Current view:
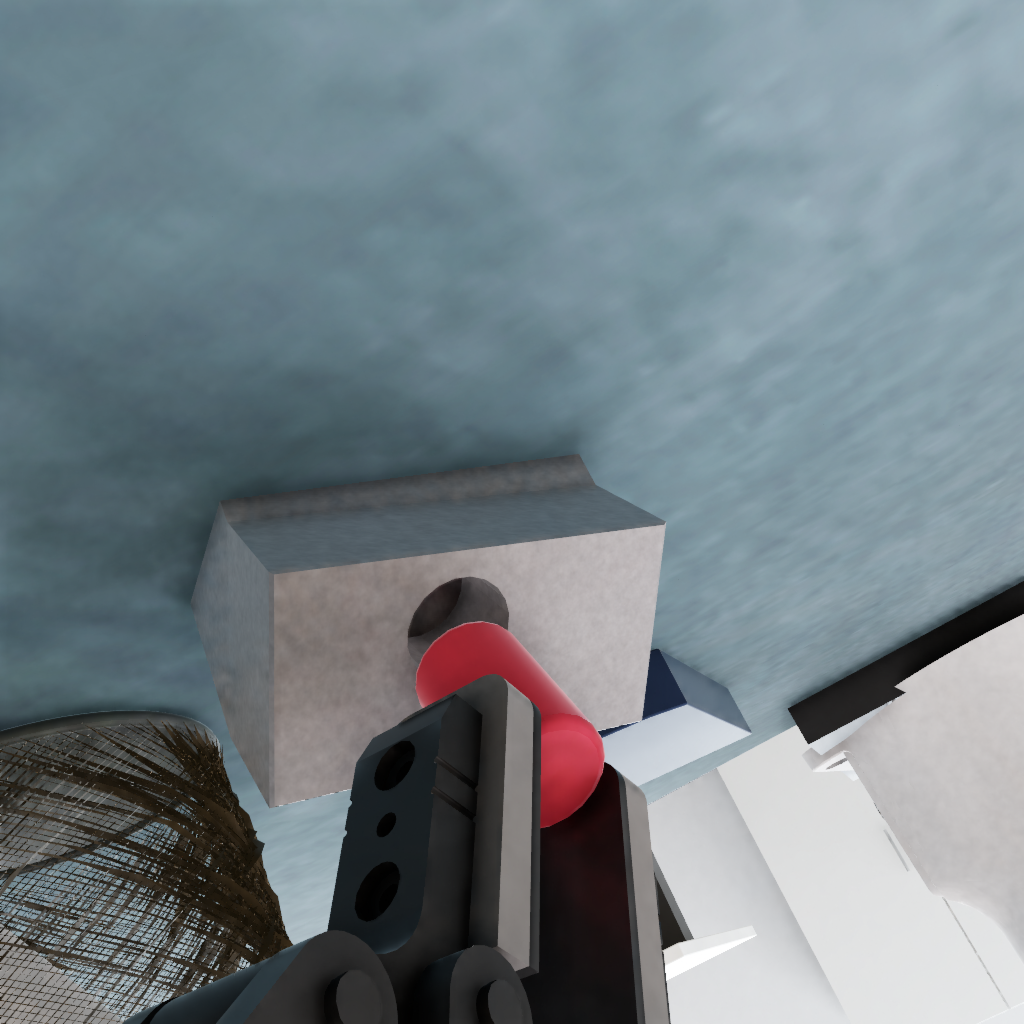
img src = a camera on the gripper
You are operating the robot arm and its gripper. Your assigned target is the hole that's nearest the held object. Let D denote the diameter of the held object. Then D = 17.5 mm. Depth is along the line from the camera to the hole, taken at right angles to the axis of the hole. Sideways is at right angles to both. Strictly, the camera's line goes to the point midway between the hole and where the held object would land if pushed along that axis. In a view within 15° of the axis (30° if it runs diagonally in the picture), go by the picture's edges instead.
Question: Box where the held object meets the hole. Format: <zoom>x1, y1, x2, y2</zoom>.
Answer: <zoom>320, 500, 610, 790</zoom>
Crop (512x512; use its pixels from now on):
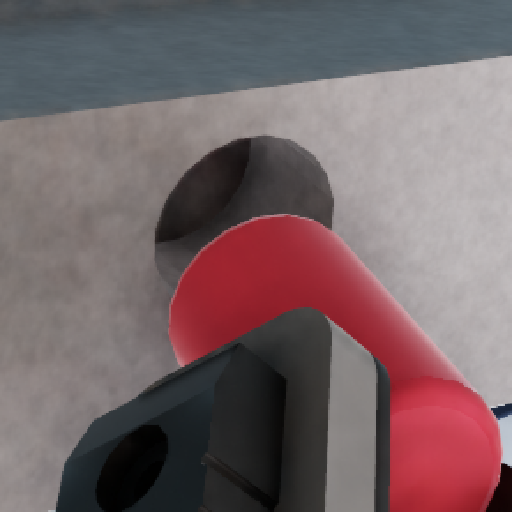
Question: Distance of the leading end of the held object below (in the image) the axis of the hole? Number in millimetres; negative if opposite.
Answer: 4
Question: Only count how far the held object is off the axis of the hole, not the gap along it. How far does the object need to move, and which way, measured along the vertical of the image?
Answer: 4 mm toward the top
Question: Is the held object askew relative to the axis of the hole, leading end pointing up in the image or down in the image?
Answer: up
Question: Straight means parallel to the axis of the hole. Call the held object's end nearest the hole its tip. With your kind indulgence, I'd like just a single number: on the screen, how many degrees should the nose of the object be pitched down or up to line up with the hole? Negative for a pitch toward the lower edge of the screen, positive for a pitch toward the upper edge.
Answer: -5.4°
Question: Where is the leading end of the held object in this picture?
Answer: [259, 299]
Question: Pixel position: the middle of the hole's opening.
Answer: [246, 228]
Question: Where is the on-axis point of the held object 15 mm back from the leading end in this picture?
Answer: [329, 390]
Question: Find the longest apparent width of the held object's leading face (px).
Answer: 202
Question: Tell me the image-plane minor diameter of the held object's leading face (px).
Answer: 159
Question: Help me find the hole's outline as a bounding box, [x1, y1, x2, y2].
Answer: [154, 135, 333, 320]
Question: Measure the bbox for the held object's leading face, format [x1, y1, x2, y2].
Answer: [164, 208, 350, 386]
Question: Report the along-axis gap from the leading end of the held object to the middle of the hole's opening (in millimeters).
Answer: 9
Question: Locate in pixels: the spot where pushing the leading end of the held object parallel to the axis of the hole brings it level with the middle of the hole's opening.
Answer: [215, 256]
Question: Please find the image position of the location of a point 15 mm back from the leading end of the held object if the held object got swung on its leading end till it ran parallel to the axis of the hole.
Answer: [343, 379]
